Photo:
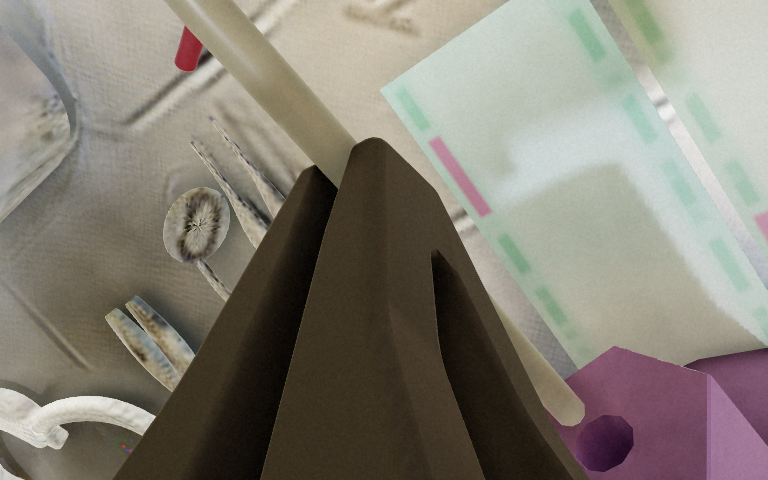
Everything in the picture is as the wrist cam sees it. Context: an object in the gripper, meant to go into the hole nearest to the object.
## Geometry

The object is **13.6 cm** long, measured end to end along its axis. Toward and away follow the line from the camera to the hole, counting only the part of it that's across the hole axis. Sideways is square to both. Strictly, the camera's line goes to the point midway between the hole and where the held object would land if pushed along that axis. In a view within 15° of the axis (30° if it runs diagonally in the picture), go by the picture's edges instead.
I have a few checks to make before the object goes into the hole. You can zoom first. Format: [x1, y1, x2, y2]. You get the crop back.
[500, 290, 690, 480]
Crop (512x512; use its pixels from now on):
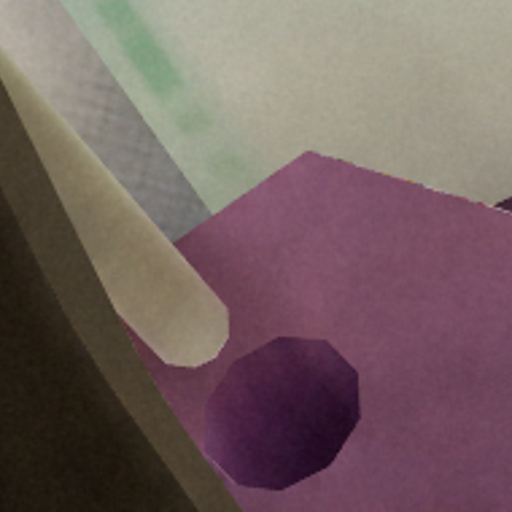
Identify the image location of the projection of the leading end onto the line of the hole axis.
[220, 350]
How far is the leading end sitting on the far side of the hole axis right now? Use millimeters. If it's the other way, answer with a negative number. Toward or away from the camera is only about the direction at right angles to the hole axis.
3
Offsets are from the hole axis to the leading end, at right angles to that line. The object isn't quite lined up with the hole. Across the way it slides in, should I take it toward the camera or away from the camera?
toward
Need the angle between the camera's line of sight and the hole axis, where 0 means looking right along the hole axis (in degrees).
43 degrees
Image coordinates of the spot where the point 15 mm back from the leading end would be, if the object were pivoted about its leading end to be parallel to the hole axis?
[61, 198]
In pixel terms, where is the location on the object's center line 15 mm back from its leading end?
[90, 218]
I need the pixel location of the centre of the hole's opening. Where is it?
[280, 411]
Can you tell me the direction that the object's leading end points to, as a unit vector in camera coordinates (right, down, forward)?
[0.55, 0.58, 0.60]
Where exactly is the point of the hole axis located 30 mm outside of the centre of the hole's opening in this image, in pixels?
[11, 136]
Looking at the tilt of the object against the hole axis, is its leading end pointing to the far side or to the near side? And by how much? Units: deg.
Far side, 11 degrees
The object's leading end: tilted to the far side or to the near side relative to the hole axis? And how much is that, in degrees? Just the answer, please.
Far side, 11 degrees
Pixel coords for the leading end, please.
[194, 333]
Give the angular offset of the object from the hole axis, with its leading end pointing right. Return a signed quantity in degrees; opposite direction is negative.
-1
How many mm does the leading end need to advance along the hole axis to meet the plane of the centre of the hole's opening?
7 mm
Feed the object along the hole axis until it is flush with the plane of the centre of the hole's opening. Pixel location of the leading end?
[253, 394]
